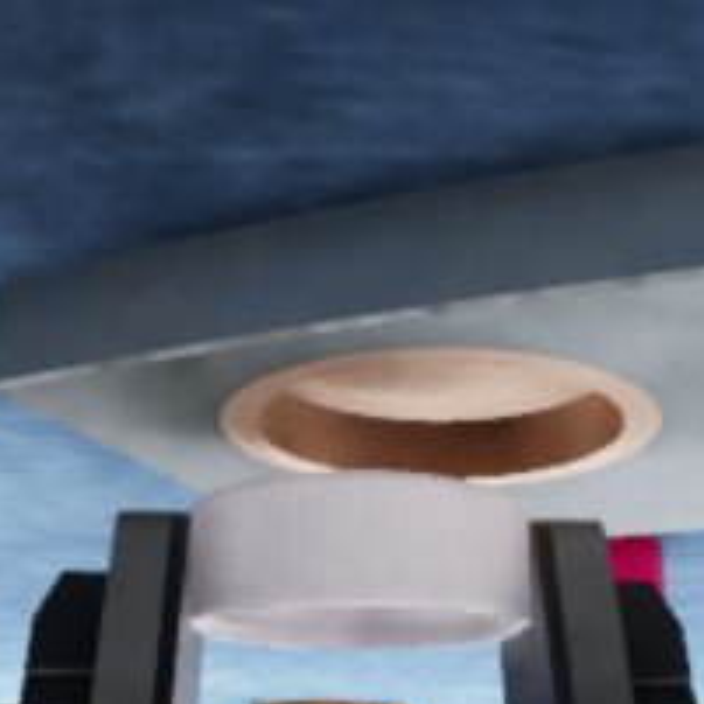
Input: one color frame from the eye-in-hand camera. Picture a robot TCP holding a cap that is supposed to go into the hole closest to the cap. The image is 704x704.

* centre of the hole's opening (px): (440, 429)
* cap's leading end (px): (358, 509)
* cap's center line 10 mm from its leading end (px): (358, 614)
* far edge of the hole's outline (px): (435, 479)
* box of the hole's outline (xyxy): [256, 364, 625, 478]
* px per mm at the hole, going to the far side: 3.1
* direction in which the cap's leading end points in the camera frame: [0.01, -0.98, 0.19]
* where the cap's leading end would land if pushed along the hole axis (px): (360, 418)
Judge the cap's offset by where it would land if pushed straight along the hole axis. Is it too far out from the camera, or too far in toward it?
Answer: Too far in toward the camera, 3.3 mm.
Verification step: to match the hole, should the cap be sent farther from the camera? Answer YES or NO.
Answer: YES
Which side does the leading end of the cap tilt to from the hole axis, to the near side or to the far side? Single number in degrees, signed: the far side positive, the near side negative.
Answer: -1
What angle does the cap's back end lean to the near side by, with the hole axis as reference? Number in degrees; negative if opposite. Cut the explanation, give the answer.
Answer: -1
